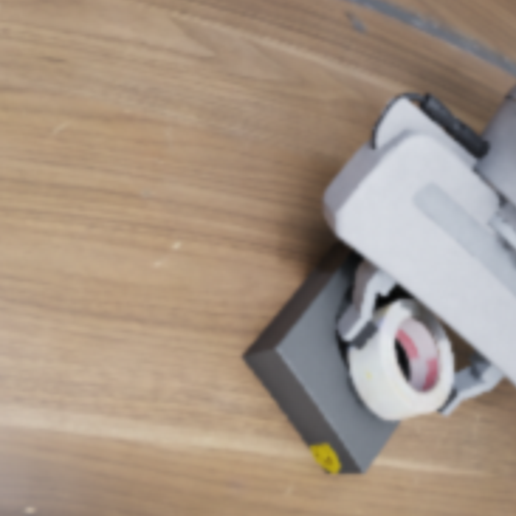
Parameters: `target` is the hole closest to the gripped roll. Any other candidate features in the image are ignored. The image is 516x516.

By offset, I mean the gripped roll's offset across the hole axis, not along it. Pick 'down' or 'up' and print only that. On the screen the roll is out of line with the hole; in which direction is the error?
down
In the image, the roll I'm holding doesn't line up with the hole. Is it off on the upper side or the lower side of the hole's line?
lower
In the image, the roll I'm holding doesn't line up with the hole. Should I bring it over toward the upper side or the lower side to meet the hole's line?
upper
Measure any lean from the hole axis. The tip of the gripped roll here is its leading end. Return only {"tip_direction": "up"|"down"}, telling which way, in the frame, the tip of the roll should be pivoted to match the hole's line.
{"tip_direction": "up"}
